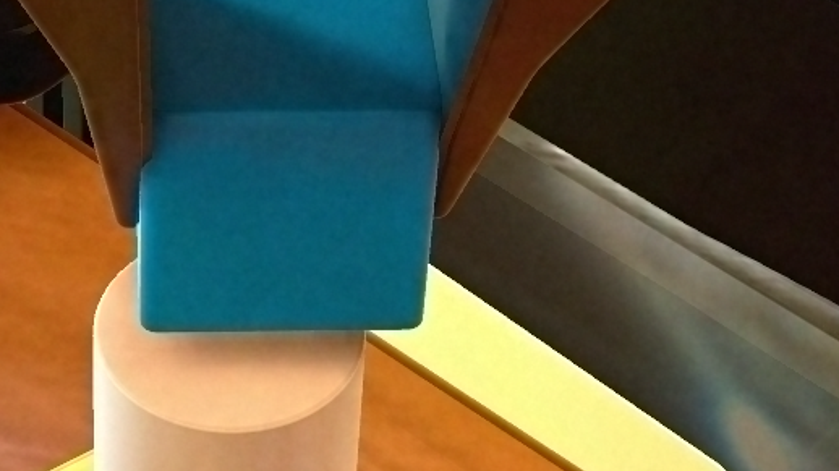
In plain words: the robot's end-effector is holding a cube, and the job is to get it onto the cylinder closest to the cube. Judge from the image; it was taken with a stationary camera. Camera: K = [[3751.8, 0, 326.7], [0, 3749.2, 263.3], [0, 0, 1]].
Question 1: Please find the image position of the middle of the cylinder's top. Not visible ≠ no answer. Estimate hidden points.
(229, 327)

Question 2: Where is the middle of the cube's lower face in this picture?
(275, 241)

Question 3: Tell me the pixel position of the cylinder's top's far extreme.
(234, 230)

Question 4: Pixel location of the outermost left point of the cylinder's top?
(92, 322)

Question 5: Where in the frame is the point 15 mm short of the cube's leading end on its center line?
(279, 129)

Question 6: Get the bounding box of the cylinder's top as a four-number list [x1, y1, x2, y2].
[93, 231, 365, 430]

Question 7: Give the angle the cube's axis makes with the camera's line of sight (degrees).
49

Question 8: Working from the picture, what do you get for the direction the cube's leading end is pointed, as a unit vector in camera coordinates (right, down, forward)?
[-0.04, 0.75, 0.65]

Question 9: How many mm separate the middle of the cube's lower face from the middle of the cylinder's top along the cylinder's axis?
5.5 mm

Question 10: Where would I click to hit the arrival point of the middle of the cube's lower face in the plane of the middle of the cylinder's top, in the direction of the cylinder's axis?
(273, 277)

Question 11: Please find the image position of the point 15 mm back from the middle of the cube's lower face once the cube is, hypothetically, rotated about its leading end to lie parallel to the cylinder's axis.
(279, 138)

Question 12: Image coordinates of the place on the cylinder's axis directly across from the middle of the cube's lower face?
(231, 291)

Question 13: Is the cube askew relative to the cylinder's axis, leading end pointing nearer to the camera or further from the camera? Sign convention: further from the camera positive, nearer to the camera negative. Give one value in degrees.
-5

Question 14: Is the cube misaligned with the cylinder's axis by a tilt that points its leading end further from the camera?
No

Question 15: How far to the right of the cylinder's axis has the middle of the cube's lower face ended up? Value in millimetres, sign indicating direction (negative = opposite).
4.4

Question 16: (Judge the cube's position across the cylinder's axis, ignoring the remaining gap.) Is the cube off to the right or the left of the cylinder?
It's off to the right.

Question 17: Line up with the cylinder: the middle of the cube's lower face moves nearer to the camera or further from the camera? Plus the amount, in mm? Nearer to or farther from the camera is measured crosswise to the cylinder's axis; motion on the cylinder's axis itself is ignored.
7.6 mm nearer

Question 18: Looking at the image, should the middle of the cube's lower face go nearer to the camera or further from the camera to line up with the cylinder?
Nearer
